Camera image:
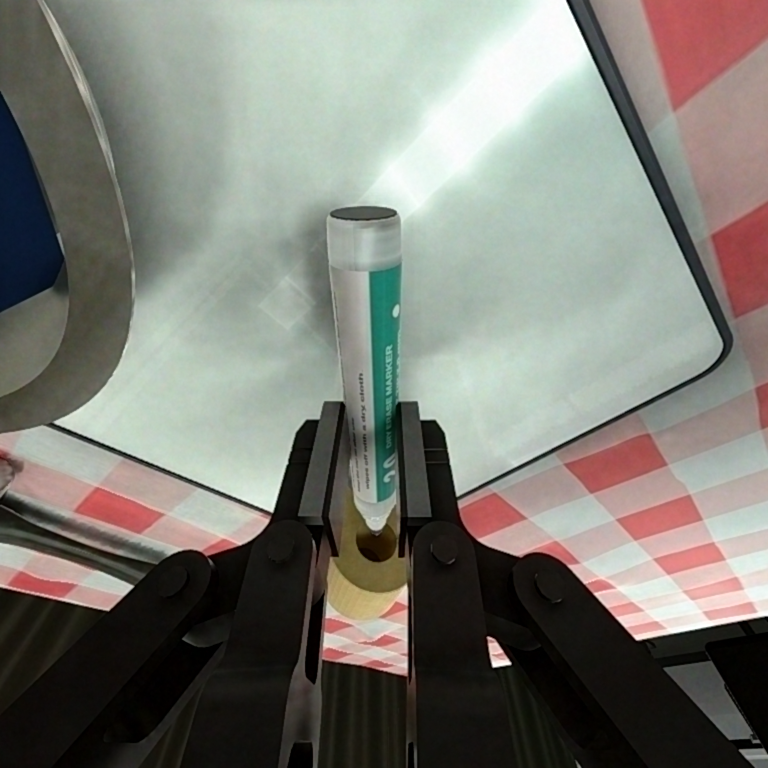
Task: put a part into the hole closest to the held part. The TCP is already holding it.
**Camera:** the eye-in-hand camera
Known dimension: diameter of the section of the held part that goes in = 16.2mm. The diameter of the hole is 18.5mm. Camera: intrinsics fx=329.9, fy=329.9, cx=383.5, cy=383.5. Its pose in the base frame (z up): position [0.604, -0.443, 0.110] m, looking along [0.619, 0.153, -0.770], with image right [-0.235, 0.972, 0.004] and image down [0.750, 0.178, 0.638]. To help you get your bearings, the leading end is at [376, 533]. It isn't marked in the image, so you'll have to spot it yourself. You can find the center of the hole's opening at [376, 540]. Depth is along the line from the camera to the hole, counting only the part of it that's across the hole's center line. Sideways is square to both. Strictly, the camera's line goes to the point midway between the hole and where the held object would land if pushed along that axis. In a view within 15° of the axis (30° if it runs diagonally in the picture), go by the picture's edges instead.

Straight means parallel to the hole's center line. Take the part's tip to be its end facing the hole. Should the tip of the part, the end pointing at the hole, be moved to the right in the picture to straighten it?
No
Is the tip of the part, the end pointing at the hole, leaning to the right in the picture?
Yes
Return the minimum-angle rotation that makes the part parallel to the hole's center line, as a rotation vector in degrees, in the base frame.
[0, 2, -14]
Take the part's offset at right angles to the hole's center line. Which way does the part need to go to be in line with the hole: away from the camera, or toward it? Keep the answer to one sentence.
It needs to go toward the camera.
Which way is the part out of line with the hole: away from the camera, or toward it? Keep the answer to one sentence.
It is out of line away from the camera.
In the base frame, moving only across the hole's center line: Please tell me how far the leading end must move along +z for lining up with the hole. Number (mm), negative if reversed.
2.4
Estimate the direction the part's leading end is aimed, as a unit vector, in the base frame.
[0.97, 0.24, 0.04]
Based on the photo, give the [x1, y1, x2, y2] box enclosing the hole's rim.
[355, 519, 397, 562]
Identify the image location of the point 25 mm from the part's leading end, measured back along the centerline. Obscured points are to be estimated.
[375, 500]
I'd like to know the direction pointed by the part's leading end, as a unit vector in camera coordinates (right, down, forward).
[0.01, 0.80, 0.61]
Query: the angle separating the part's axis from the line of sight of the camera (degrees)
28
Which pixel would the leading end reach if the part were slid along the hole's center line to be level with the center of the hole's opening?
[376, 534]
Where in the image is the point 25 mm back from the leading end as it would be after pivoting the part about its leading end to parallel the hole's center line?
[390, 503]
